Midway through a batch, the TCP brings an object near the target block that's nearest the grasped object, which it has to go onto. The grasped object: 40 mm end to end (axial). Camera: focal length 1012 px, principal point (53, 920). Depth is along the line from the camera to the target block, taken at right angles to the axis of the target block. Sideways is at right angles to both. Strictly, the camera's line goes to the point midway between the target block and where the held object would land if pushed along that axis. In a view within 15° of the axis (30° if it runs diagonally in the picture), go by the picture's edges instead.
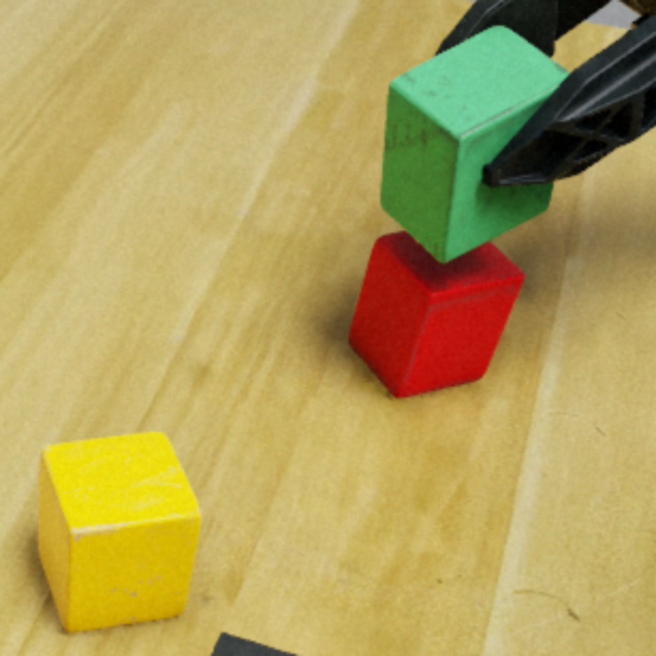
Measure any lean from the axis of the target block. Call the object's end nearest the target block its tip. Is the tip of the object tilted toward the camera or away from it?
away

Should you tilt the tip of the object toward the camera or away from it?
toward

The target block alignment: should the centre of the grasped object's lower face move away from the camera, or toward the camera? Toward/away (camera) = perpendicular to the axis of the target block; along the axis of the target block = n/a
away

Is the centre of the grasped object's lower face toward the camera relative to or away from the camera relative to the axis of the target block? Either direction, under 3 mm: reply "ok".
toward

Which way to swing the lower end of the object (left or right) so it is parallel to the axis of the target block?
left

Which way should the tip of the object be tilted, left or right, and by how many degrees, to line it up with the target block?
Left, 11 degrees

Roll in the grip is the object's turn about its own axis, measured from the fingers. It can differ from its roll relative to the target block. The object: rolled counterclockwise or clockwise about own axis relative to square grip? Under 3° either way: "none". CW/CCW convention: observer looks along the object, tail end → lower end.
none

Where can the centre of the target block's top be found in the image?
(450, 253)

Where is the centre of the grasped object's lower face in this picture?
(461, 209)

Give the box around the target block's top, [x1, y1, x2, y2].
[374, 216, 529, 293]

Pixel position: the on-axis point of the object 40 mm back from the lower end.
(480, 78)

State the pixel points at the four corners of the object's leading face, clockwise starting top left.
(377, 208), (480, 154), (550, 211), (442, 267)

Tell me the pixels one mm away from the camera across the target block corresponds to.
1.5

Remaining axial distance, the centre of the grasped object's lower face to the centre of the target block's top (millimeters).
17.0 mm

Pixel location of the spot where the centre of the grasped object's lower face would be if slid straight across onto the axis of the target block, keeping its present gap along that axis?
(468, 201)

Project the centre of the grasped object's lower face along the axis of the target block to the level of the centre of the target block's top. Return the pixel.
(443, 261)
